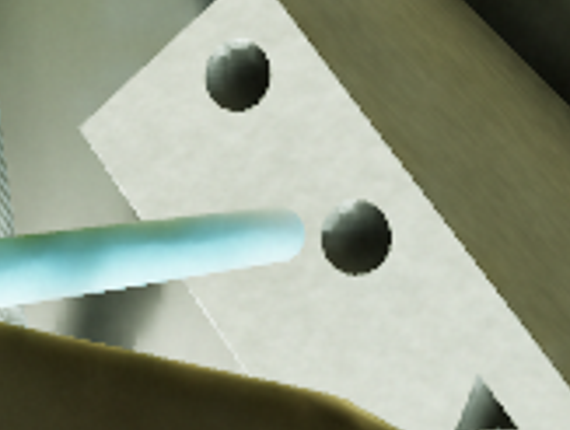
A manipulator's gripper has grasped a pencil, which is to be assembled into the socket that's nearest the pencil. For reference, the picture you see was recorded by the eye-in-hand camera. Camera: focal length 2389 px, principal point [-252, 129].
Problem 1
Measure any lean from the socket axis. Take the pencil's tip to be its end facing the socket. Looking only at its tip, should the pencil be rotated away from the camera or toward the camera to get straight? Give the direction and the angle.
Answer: Toward the camera, 3.8°

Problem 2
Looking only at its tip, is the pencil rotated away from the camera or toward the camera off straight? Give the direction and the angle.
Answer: Away from the camera, 3.8°

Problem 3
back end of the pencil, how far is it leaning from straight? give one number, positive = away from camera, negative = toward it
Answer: -3.8°

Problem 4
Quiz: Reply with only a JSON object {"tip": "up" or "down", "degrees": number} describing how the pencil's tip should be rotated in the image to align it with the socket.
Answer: {"tip": "down", "degrees": 3.6}

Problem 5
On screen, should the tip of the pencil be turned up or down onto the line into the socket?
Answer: down

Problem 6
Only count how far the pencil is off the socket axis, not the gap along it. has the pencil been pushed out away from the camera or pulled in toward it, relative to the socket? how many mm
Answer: pushed out away from the camera, 2 mm

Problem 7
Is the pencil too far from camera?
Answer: Yes

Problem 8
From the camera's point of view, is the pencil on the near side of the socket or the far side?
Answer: The far side.
